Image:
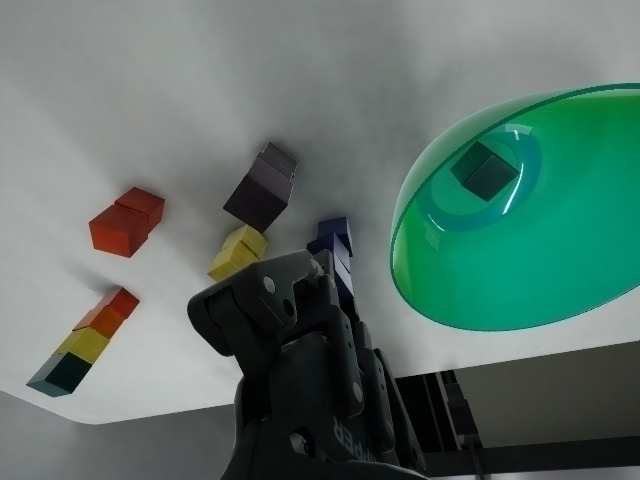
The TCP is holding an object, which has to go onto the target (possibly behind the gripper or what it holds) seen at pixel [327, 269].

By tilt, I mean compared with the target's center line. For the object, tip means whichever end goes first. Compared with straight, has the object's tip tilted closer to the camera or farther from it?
Farther from the camera.

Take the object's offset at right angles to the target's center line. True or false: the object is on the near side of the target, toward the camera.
True
